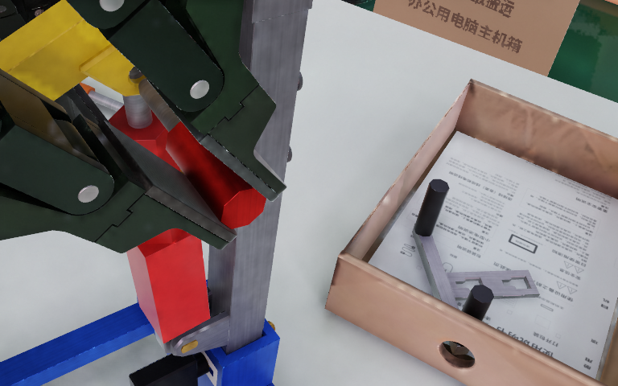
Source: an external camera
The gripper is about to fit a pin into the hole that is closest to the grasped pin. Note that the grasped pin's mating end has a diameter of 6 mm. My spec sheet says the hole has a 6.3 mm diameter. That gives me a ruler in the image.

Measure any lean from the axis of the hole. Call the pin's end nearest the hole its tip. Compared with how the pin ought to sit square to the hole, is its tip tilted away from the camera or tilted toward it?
Away from the camera
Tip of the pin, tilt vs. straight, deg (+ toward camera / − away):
-4°
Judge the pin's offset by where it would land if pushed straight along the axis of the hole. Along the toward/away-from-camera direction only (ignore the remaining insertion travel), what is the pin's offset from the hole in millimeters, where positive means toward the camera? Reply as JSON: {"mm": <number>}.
{"mm": -2.0}
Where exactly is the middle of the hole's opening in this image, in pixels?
[140, 74]
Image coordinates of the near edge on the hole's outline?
[134, 67]
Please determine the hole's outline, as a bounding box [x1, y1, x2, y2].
[129, 64, 151, 84]
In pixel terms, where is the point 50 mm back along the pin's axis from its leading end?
[232, 193]
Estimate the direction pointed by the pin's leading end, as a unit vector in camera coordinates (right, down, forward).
[-0.55, -0.61, 0.57]
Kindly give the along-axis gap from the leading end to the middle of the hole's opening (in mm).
2.3 mm
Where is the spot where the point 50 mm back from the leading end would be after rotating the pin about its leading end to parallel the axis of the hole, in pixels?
[239, 198]
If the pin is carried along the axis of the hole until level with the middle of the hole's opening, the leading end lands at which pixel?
[142, 80]
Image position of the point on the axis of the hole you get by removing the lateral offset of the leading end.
[144, 79]
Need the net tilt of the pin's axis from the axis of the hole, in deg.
4°
